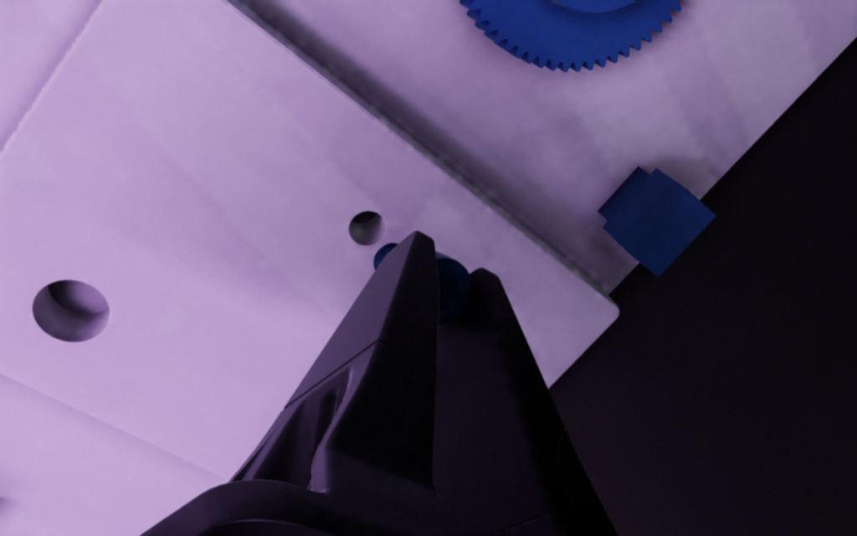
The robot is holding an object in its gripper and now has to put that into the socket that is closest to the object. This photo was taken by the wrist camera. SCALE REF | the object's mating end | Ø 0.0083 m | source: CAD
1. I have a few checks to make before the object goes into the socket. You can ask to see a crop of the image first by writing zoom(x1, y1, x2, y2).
zoom(300, 180, 440, 320)
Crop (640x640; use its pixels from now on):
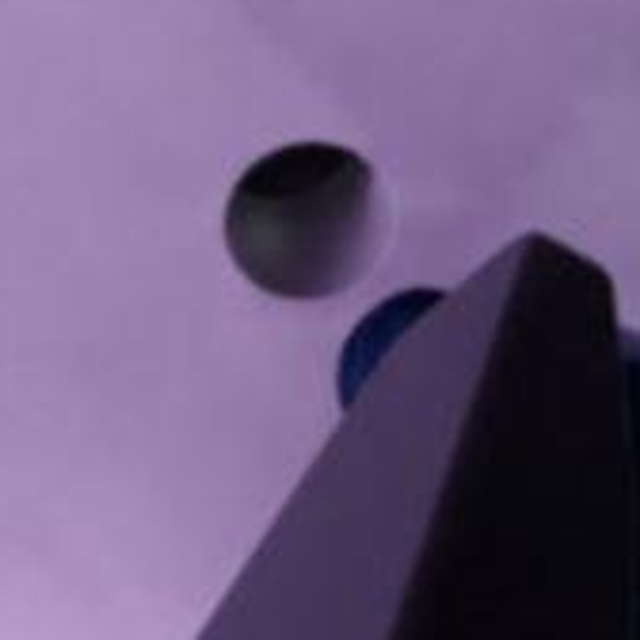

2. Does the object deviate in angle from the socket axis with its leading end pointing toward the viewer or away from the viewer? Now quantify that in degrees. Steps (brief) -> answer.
Leading end at (414, 370)
20 mm back along its center line: (571, 461)
If it were straight, that would be at (485, 572)
The difference has a component of 67.0 px toward the viewer
At about 20.22 px/mm, that's 67.0 / 20.22 = 3.3 mm
Its tail end leans asin(3.3 / 20) = 9° that way, so its leading end points away from the viewer
=> 9° away

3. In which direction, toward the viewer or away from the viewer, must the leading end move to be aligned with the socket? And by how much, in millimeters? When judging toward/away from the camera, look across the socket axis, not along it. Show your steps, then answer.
Leading end at (414, 370), socket at (310, 222)
Gap along the axis ≈ 22.3 mm
Pushed straight in, it lands at (351, 189)
Its miss has a component of 19.1 px toward the viewer
Scale that way ≈ 17.04 px/mm
Offset = 19.1 / 17.04 = 1.1 mm
=> 1.1 mm away

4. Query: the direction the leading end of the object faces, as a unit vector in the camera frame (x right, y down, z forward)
[-0.38, -0.20, 0.90]

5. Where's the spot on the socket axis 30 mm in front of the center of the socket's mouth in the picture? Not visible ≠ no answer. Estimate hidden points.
(392, 481)
